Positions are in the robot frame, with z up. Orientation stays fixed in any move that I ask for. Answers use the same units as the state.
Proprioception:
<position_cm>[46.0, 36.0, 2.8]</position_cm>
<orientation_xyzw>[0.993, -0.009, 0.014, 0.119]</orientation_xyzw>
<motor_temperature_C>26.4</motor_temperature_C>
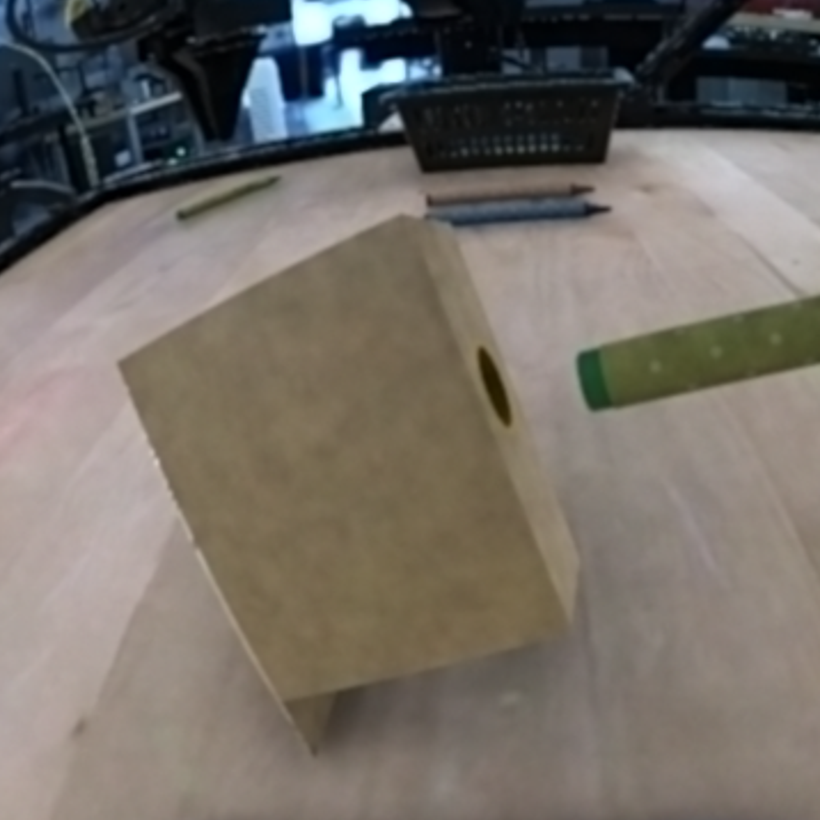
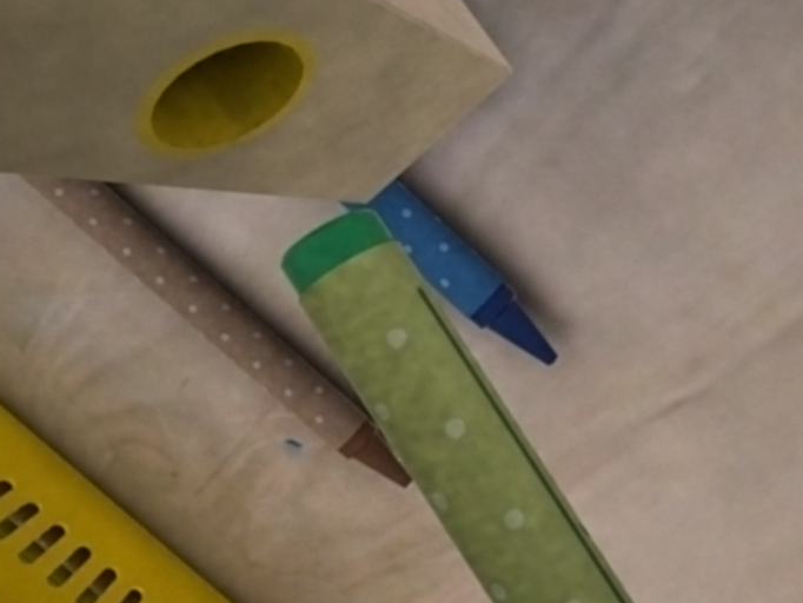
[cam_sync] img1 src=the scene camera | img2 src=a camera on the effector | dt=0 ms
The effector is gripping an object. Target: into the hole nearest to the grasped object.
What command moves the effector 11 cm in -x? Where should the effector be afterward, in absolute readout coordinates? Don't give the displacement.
[35.0, 36.0, 2.8]
